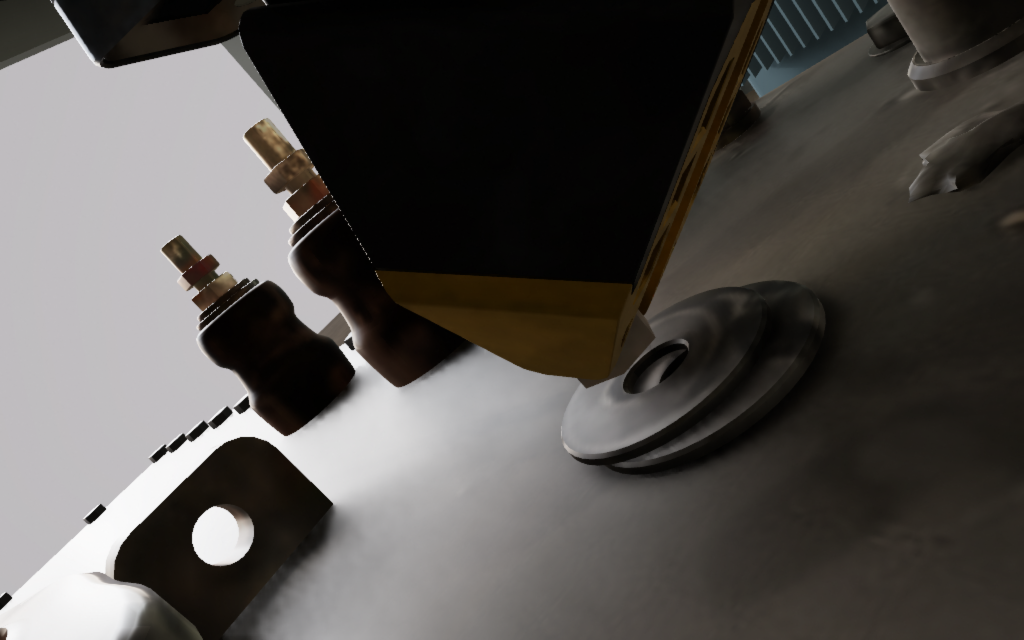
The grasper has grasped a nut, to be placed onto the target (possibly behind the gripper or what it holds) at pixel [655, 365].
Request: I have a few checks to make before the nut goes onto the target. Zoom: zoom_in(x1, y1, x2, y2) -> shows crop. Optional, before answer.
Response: zoom_in(490, 220, 870, 600)
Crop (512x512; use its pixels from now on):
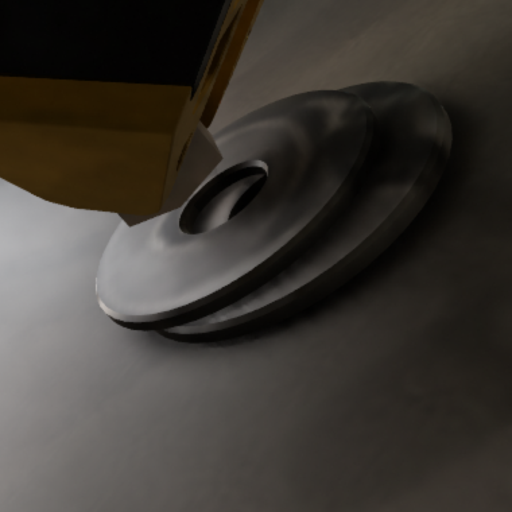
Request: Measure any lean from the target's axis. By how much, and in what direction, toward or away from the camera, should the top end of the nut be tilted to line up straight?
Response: 2° away from the camera
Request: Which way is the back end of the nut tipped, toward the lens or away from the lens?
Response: Toward the lens
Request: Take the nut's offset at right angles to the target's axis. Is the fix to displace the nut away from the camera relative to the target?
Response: No
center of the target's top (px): (222, 196)
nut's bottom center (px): (171, 180)
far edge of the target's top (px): (184, 153)
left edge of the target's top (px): (94, 297)
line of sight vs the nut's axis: 67 degrees
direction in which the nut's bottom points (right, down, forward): [0.64, 0.72, 0.26]
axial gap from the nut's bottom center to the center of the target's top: 5.2 mm
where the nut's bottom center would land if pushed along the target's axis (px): (194, 208)
